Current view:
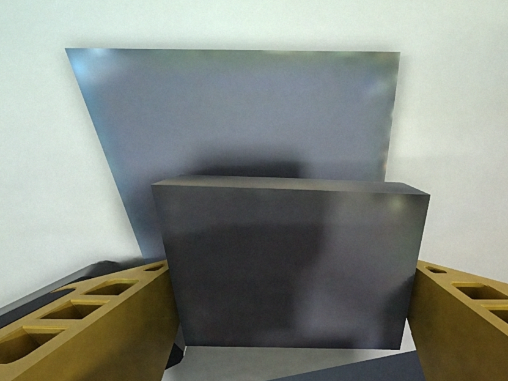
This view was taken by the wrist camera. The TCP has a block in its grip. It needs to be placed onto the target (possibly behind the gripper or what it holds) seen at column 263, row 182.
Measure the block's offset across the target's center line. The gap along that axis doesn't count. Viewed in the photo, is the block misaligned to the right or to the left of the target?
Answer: Right
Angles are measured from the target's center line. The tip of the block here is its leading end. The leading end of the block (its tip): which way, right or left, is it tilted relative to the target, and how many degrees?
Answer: Right, 9°
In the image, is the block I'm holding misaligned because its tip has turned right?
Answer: Yes
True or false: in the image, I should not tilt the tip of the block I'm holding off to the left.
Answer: False
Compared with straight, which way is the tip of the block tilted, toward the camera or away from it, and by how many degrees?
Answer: Away from the camera, 6°
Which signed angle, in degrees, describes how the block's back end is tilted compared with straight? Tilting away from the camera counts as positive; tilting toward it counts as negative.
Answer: -6°
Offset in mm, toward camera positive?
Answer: -31.3 mm
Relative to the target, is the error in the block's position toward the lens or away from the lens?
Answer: Away from the lens
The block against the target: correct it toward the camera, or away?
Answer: toward the camera
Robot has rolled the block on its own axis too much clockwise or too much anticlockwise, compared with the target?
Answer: clockwise
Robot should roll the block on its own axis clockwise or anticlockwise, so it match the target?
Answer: anticlockwise
